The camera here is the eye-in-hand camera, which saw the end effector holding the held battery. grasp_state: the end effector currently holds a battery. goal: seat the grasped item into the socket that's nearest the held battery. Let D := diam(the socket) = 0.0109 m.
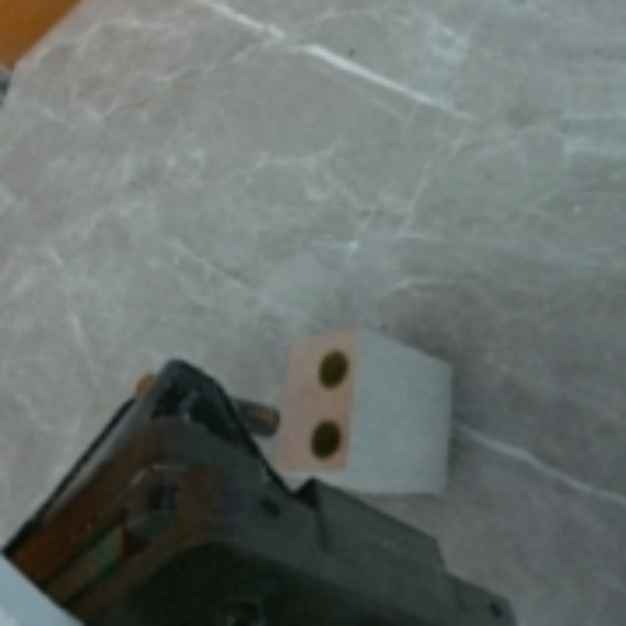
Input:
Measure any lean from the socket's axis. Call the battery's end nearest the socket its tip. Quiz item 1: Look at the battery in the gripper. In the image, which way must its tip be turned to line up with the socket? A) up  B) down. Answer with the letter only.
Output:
B
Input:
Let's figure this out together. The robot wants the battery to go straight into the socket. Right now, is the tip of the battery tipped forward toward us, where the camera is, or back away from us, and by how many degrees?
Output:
Back away from us, 4 degrees.
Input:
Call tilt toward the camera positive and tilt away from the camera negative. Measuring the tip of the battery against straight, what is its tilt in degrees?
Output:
-4°
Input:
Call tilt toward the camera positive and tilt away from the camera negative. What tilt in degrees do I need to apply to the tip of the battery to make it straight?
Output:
+4°
